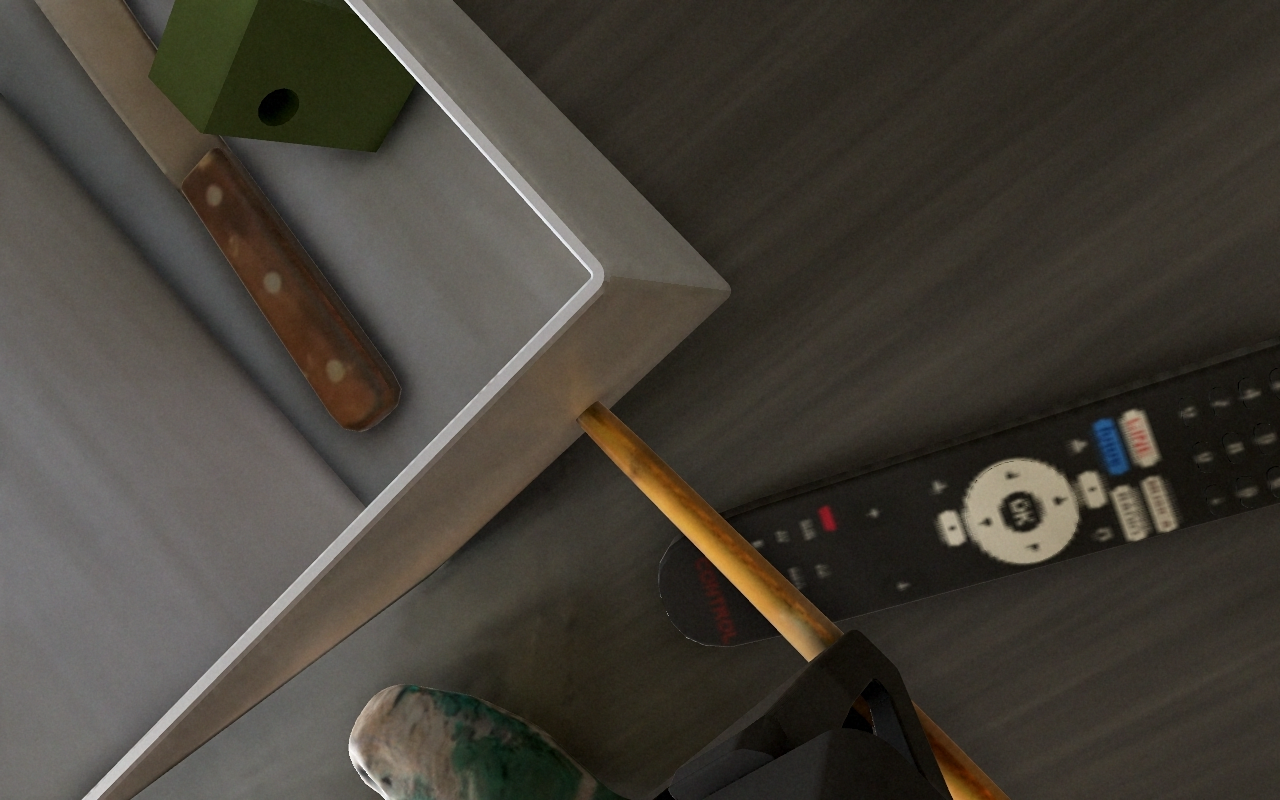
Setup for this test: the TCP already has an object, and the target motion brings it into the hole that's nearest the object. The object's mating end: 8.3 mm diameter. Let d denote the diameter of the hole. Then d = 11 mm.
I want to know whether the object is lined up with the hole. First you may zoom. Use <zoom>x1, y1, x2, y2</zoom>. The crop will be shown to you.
<zoom>200, 40, 720, 560</zoom>
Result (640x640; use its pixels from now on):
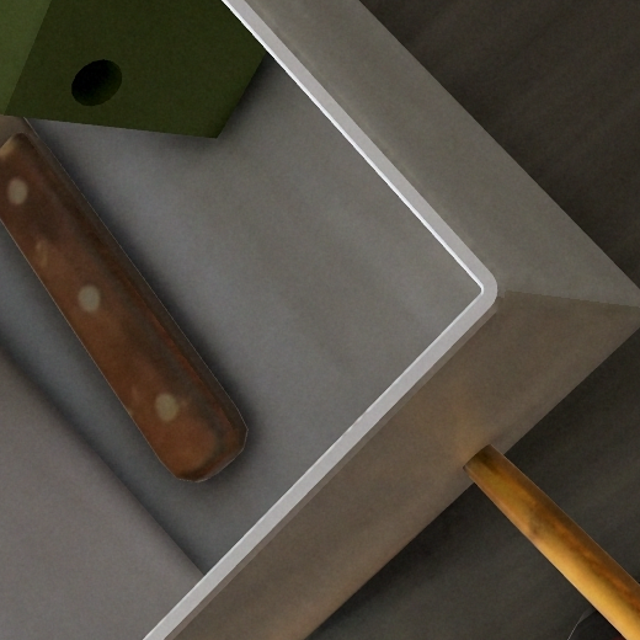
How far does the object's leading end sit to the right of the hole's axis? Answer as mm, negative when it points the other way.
3.3
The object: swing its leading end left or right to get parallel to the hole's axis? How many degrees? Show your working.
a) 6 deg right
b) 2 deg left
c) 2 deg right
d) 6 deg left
Leading end at (470, 450)
30 mm back along its center line: (577, 556)
If it were straight, that would be at (575, 559)
The difference has a component of 4.0 px right
At about 5.08 px/mm, that's 4.0 / 5.08 = 0.8 mm
Its back end leans asin(0.8 / 30) = 2° that way, so its leading end points left
So: c
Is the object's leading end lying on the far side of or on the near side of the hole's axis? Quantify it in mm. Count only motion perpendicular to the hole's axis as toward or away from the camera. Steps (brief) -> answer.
Leading end at (470, 450), hole at (97, 83)
Gap along the axis ≈ 106.3 mm
Pushed straight in, it lands at (124, 88)
Its miss has a component of 21.7 px to the far side
Scale that way ≈ 3.6 px/mm
Offset = 21.7 / 3.6 = 6.0 mm
So: Far side, 6.0 mm
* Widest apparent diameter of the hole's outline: 55 px
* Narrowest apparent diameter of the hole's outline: 41 px
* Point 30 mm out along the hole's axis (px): (194, 185)
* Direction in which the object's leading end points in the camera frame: [-0.71, -0.70, 0.07]
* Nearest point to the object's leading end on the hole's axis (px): (455, 458)
